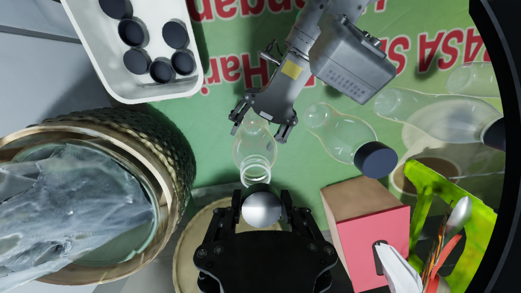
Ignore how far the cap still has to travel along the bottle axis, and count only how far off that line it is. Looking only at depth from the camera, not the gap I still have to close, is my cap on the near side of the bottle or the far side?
It's on the far side.
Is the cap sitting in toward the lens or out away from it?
out
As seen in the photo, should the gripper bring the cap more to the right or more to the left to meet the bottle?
It should bring it more to the left.
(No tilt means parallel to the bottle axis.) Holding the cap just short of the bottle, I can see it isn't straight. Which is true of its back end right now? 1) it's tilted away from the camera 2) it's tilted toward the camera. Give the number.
2
